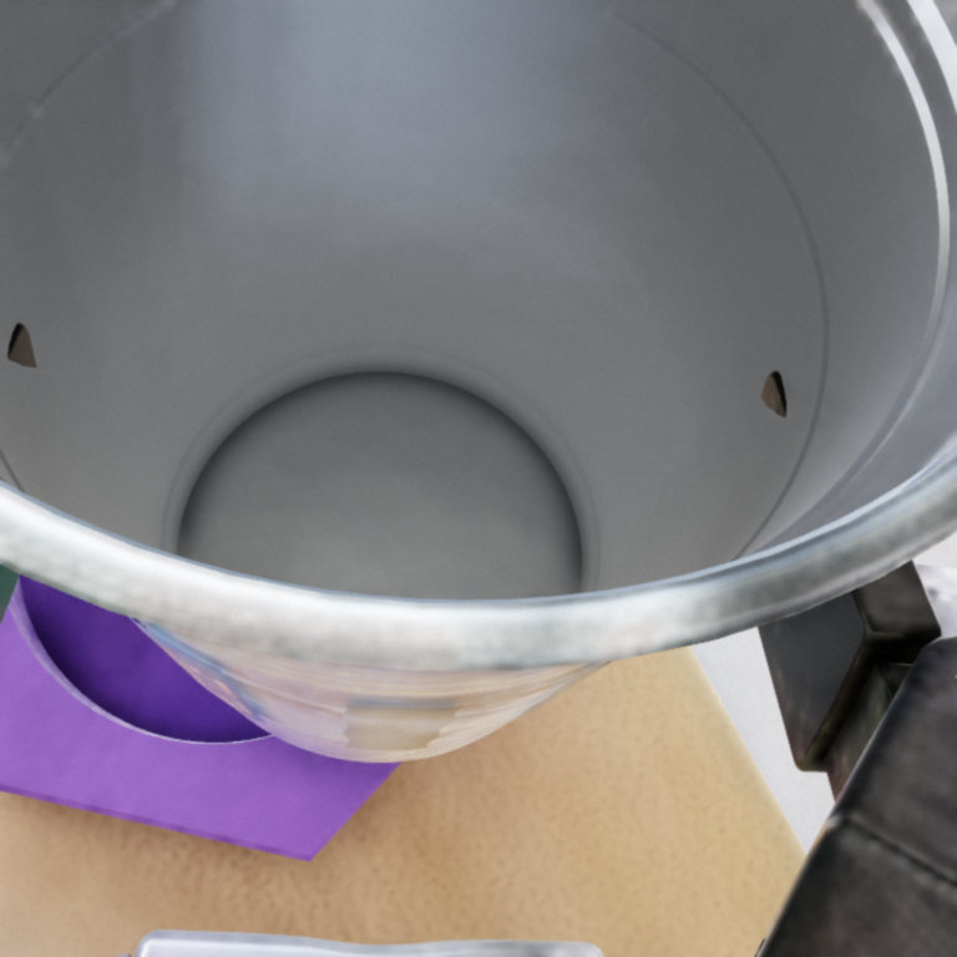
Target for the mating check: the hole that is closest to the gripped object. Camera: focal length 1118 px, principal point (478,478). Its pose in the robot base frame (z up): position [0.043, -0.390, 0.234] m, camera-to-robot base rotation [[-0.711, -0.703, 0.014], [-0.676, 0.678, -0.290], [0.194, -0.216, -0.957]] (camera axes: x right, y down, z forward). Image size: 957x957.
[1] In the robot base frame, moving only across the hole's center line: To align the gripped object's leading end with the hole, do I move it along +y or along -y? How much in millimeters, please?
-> +y, 13.6 mm
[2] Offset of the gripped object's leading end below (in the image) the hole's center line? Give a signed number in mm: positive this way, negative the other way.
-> 5.7
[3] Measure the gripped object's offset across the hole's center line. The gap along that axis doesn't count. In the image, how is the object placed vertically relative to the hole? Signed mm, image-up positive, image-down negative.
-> -5.7 mm
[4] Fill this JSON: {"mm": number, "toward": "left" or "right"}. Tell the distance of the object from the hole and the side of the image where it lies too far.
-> {"mm": 25.8, "toward": "right"}
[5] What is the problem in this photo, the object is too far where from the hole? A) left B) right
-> B
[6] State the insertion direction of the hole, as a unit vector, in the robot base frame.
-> [0.00, 0.00, -1.00]
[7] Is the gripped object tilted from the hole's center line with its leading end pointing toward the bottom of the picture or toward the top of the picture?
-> Down
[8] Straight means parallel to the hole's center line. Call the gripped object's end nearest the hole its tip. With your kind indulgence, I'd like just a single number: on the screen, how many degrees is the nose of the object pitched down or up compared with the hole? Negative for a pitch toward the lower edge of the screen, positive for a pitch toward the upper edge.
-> -11°
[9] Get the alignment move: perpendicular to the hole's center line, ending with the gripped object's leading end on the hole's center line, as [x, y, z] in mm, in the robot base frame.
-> [22.7, 13.6, 0.0]
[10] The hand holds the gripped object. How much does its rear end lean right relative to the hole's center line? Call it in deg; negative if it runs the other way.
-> -5
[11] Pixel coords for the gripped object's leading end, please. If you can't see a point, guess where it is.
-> (383,554)
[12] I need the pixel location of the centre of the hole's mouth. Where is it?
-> (223,524)
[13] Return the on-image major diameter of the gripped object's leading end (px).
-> 412 px
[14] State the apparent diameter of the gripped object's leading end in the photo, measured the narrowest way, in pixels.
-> 389 px
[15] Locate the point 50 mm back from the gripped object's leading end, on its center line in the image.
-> (395,417)
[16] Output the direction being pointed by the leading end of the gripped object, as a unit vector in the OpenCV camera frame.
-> [-0.11, 0.39, 0.91]
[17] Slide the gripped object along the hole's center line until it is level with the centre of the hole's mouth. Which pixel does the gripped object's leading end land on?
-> (376,562)
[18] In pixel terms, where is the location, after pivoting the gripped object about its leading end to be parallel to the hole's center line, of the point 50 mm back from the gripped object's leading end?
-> (430,490)
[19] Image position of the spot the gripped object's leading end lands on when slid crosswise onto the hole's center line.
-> (222,513)
